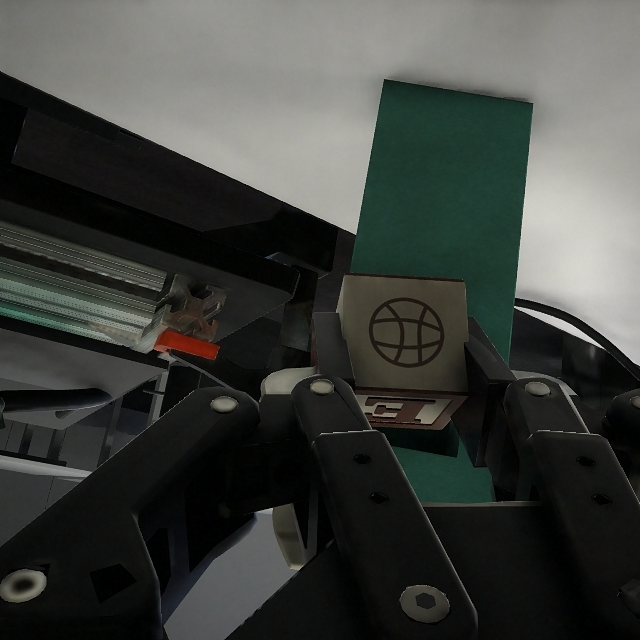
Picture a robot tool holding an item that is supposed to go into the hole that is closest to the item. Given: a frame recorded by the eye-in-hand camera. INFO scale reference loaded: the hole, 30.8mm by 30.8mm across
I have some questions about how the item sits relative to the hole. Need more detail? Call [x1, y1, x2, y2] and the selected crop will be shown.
[200, 260, 510, 570]
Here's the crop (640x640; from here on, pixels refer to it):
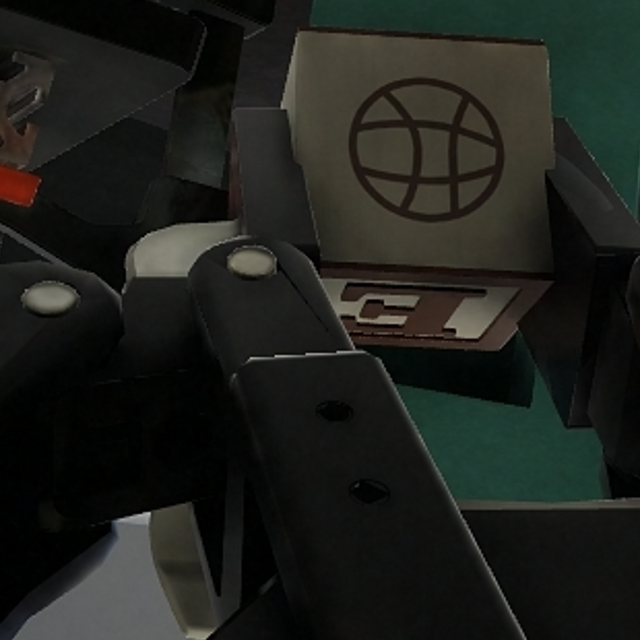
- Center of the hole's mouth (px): (434, 278)
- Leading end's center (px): (383, 236)
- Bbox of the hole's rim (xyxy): [307, 154, 556, 408]
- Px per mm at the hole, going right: 7.2
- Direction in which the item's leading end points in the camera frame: [-0.07, 0.41, 0.91]
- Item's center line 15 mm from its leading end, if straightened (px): (397, 207)
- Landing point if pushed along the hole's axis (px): (373, 256)
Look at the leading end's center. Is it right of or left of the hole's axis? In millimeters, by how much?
8 mm left
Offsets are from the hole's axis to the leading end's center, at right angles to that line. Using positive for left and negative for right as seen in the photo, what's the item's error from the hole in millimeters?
+8 mm
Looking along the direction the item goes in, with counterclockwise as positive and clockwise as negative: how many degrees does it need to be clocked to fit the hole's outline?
-8°
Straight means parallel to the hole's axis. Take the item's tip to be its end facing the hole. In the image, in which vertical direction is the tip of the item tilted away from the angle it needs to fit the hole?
Down
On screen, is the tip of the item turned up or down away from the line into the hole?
down
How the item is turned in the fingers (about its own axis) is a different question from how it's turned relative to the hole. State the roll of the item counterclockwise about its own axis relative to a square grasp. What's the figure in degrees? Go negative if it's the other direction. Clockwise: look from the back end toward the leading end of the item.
-3
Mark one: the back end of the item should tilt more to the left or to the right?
left
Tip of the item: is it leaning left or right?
Left.
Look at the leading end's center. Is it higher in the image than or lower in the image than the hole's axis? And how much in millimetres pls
3 mm higher
